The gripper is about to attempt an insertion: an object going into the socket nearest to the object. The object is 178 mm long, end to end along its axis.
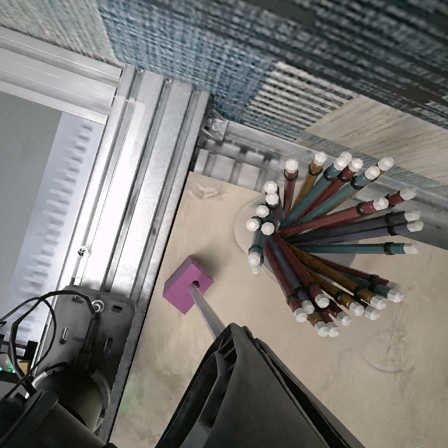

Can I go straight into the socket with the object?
Not yet. Tilt the object's tail end 2.4 degrees left and 4.8 degrees toward the bottom of the picture, pivoting on its leading end. Shift the object 4.3 mm right and 2.2 mm toward the bottom of the picture. Then slide it straight in.
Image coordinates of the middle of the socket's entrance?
[195, 284]
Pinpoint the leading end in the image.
[191, 287]
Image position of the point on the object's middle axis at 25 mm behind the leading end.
[194, 292]
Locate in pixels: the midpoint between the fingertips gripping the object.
[238, 349]
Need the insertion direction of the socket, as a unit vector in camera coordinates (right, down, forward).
[-0.14, -0.03, 0.99]
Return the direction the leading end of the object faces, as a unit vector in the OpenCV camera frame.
[-0.19, 0.05, 0.98]
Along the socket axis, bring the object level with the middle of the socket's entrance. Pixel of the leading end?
[190, 282]
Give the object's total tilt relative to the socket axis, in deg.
5.3 degrees
